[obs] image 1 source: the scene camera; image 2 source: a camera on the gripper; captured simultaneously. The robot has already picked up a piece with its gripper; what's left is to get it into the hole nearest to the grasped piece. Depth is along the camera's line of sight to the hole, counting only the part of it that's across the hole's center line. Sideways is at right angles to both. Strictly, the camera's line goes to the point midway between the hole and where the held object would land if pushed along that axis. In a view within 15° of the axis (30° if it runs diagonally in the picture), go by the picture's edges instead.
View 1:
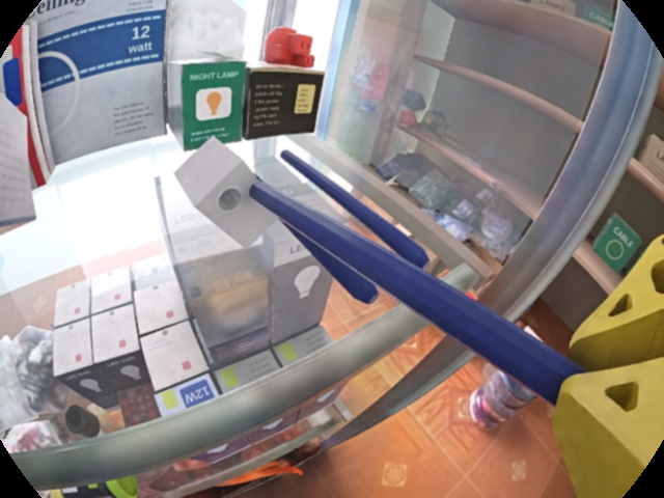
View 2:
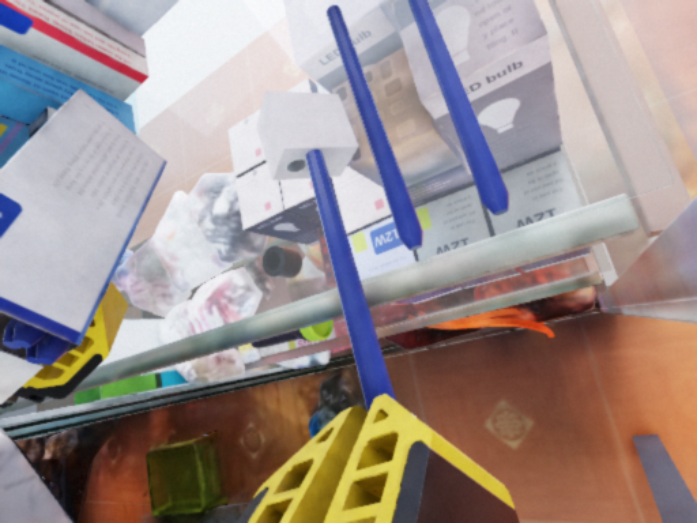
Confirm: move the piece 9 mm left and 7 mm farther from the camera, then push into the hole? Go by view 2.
No. Tilt the piece's back end 3 degrees right and 8 degrees farther from the camera, pivoting on its leading end. Then make that move, and guide it straight in.
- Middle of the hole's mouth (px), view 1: [230, 199]
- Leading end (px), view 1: [257, 190]
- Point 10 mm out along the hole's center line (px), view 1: [241, 212]
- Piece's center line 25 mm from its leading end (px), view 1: [297, 214]
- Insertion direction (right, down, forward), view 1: [-0.66, -0.58, 0.47]
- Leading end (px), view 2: [314, 155]
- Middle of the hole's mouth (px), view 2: [296, 166]
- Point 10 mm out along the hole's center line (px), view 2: [302, 184]
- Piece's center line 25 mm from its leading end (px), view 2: [326, 200]
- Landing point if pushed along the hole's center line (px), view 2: [312, 151]
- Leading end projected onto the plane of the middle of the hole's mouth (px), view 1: [255, 188]
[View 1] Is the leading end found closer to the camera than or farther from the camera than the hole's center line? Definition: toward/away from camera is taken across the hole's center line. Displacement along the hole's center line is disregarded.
Farther
